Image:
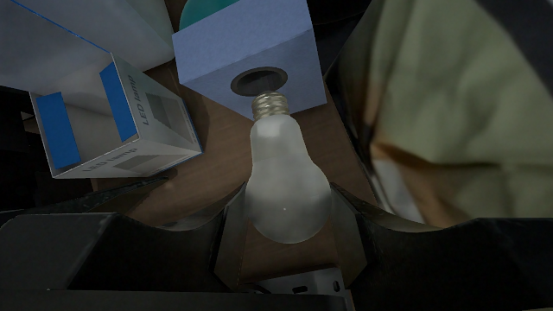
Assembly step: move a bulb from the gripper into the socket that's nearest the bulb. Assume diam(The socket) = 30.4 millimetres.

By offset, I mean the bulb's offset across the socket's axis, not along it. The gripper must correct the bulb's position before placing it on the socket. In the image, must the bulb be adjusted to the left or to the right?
To the left
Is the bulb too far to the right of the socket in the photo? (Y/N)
Y
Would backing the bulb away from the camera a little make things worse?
Yes
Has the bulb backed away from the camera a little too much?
Yes
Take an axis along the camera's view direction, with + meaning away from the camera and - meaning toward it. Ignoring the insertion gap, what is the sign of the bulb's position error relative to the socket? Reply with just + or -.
+
